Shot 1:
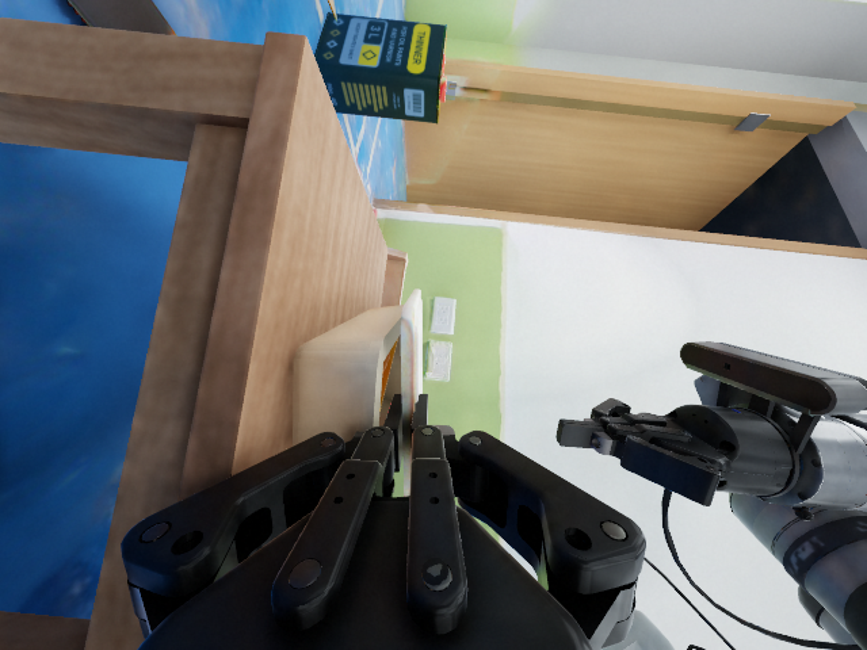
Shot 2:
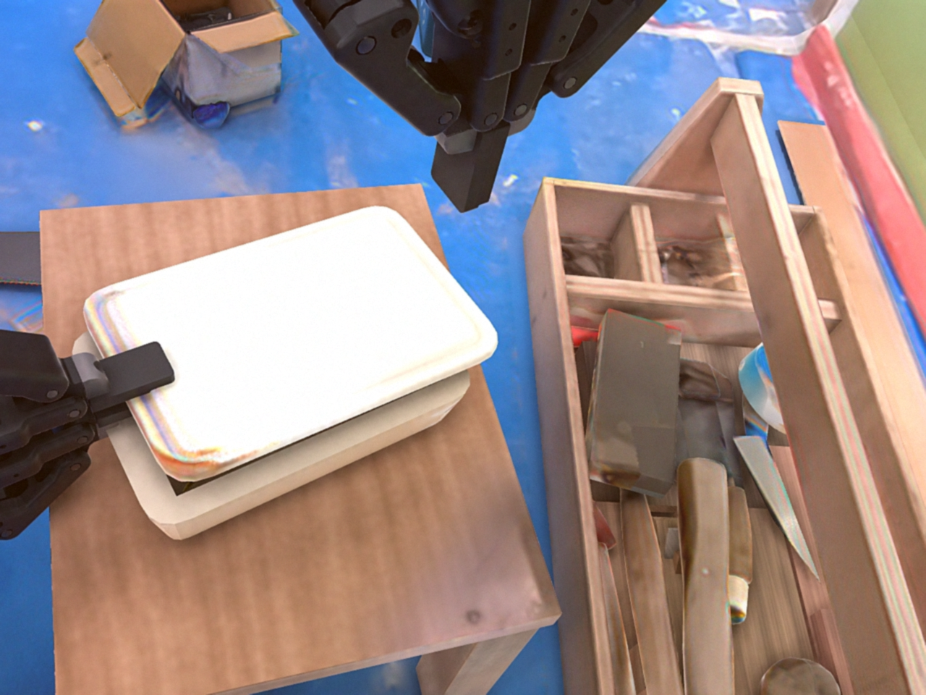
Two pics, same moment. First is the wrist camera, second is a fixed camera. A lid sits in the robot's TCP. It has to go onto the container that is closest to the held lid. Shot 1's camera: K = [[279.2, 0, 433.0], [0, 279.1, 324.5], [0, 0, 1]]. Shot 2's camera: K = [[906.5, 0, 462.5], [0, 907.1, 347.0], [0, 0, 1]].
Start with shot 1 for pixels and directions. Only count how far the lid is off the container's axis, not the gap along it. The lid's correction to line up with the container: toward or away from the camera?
Toward
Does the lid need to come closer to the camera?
Yes.
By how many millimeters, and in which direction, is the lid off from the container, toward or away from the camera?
10.1 mm away from the camera
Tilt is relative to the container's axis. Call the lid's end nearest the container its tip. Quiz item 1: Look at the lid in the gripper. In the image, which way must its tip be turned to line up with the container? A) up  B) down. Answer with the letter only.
A
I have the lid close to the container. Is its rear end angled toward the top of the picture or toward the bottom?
Top
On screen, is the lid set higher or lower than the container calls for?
higher
